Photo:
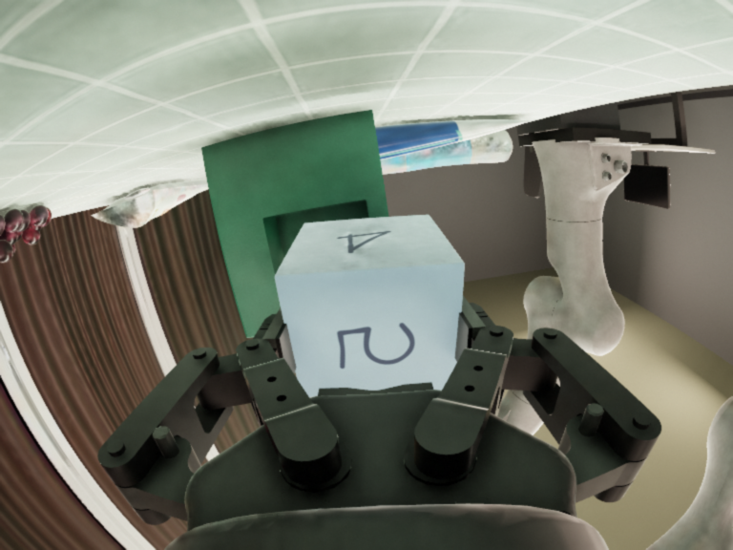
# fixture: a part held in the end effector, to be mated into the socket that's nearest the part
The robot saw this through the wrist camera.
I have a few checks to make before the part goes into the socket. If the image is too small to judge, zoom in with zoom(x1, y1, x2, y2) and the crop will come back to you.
zoom(170, 110, 520, 460)
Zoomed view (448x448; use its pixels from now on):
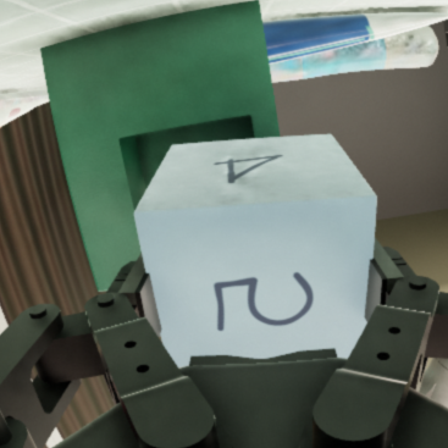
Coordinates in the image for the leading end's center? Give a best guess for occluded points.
(256, 211)
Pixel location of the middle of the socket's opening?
(195, 190)
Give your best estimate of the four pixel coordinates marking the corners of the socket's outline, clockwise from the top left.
(118, 138), (250, 114), (270, 242), (146, 259)
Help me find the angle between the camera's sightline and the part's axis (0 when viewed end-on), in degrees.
25°
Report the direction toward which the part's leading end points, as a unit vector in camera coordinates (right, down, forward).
[-0.01, -0.41, 0.91]
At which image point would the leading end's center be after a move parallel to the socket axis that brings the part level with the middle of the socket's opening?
(254, 193)
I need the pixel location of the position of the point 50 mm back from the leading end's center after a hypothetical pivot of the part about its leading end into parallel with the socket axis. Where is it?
(259, 253)
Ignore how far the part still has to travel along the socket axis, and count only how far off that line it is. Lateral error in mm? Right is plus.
31.6 mm
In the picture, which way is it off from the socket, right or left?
right
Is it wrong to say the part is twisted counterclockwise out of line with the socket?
Yes
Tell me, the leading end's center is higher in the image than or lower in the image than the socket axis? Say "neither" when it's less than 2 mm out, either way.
neither
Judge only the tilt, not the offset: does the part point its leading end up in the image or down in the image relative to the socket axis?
up
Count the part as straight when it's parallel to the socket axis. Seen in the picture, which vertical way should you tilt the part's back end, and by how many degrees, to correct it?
Up, 7°
